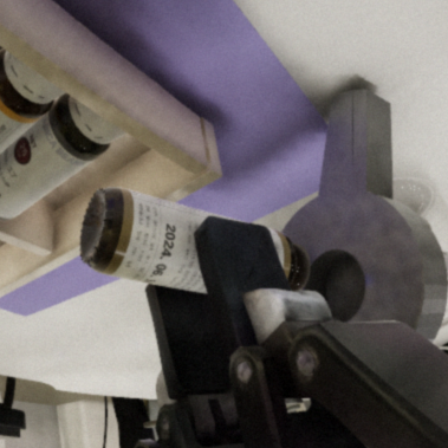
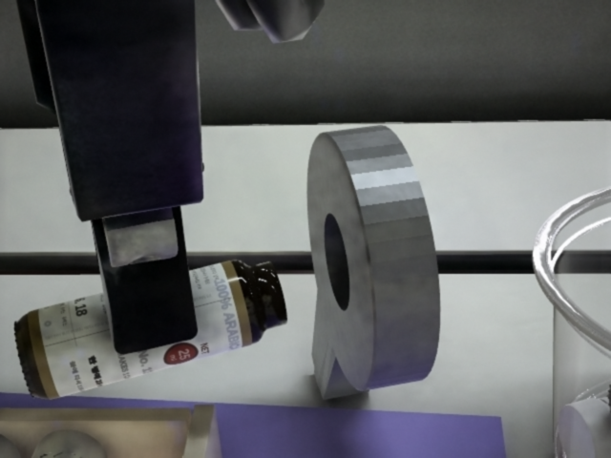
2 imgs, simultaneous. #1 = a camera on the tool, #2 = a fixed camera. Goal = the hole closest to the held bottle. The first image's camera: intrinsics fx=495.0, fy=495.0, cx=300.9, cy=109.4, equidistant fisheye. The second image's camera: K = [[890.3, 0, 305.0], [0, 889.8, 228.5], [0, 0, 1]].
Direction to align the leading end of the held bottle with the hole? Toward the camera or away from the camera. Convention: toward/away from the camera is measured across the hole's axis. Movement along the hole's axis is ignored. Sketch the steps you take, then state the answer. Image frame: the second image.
The second image: leading end at [277, 292], hole at [336, 261]
The first image: leading end at [291, 269], hole at [333, 287]
Let g be the gap along the axis, d the offset away from the second image's camera, and s the offset downward in the second image
s ≈ 6.0 mm
In the second image it looks 17.6 mm out along the axis: 0.98 g + 0.21 d = 17.6
In the first image it looks -4.7 mm across the axis (down is positive): -0.87 d - 0.5 s = -4.7
Solving: g = 17.5 mm, d = 2.0 mm
Answer: Toward
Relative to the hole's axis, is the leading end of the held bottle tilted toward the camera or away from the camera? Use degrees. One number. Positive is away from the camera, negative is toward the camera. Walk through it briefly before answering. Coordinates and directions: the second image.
If it were straight, the held bottle would be seen about 82° from end-on
It's seen about 81° from end-on
Its rear end leans 82 - 81 = 1° toward the camera, so its leading end points away from the camera
Answer: +1
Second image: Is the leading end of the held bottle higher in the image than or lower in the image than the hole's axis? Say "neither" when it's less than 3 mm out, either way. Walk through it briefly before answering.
Leading end at [277, 292], hole at [336, 261]
Gap along the axis ≈ 17.6 mm
Pushed straight in, it lands at [338, 283]
Its miss has a component of 21.3 px down in the image
Scale that way ≈ 3.53 px/mm
Offset = 21.3 / 3.53 = 6.0 mm
Answer: Lower
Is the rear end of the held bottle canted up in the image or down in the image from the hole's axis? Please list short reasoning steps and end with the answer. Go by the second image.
Leading end at [277, 292]
50 mm back along its center line: [99, 339]
If it were straight, that would be at [96, 321]
The difference has a component of 18.2 px down in the image
At about 3.72 px/mm, that's 18.2 / 3.72 = 4.9 mm
Its rear end leans asin(4.9 / 50) = 6° that way, so its leading end points up in the image
Answer: Down
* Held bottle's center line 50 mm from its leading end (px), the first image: [158, 242]
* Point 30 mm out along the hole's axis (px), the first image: [272, 281]
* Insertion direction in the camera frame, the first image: [0.68, 0.32, 0.66]
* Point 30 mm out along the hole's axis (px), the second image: [231, 278]
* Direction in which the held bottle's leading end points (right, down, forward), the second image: [0.95, -0.24, 0.20]
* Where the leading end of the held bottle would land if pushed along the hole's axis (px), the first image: [325, 274]
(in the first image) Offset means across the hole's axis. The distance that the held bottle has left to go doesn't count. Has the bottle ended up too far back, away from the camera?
Yes
